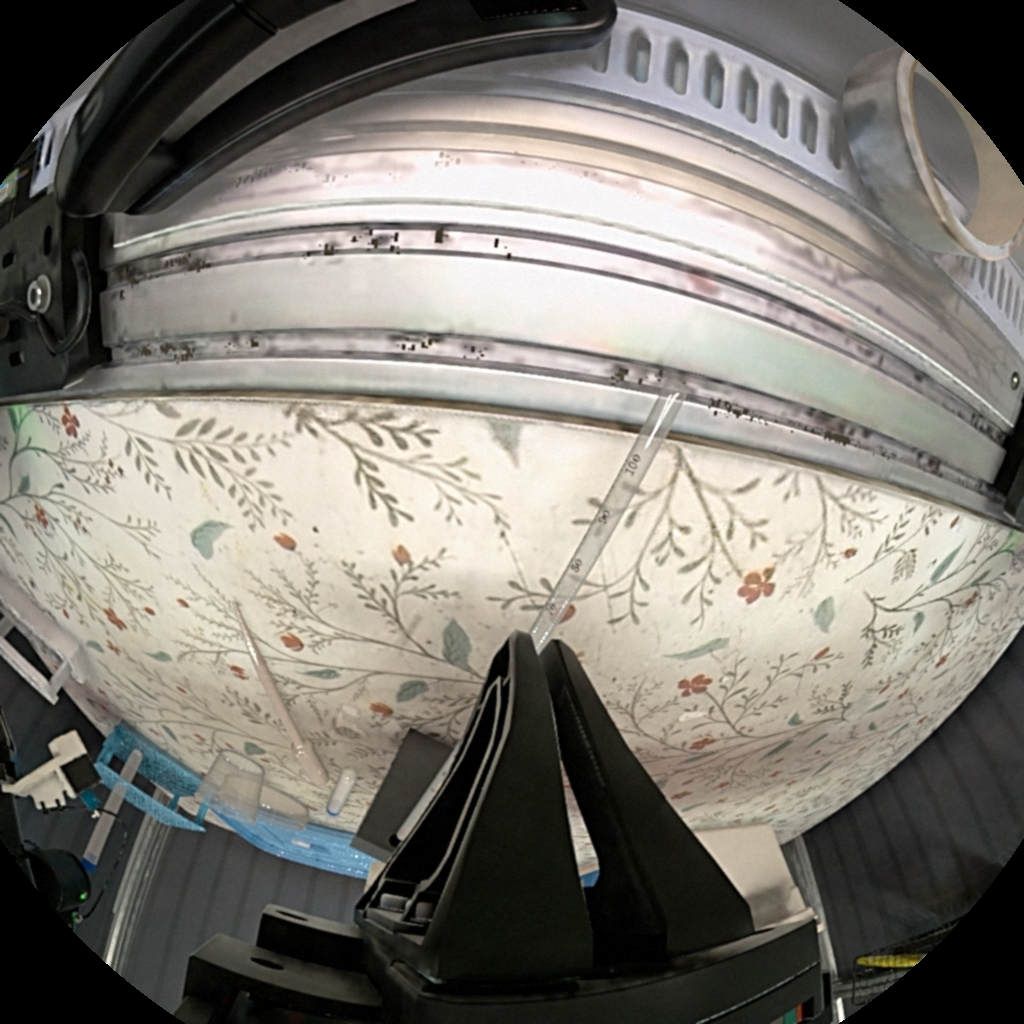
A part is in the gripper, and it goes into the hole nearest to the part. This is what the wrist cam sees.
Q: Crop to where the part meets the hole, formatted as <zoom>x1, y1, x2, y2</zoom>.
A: <zoom>370, 780, 470, 880</zoom>
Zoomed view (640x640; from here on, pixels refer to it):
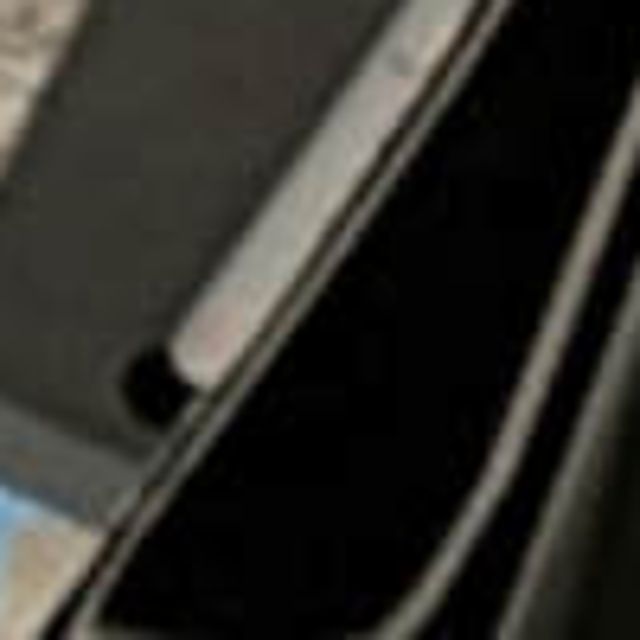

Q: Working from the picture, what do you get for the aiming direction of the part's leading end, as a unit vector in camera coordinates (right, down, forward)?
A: [-0.42, 0.85, 0.31]

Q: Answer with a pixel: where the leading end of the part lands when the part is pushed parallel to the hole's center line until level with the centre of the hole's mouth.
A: (201, 363)

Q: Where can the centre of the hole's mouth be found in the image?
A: (169, 389)

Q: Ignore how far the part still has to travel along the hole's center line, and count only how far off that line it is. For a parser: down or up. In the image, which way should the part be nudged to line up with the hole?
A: down

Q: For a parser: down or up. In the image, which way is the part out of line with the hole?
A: up

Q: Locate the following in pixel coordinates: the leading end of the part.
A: (202, 362)

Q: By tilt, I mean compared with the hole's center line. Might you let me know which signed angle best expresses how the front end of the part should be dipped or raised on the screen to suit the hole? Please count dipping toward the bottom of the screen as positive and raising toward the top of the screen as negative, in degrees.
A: -9°

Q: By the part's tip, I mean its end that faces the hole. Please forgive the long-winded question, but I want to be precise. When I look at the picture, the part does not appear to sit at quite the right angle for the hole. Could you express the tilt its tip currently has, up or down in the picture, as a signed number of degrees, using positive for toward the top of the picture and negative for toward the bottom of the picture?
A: -9°

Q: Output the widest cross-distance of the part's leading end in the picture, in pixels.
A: 68 px

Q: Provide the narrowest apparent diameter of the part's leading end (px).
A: 55 px

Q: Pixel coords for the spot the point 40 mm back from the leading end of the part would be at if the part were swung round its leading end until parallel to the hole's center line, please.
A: (342, 236)

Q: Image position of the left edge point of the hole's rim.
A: (120, 378)

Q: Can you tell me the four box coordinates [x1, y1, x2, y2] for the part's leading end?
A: [169, 333, 235, 391]

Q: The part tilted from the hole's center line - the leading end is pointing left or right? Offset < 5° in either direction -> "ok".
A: ok

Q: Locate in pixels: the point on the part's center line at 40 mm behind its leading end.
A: (363, 144)
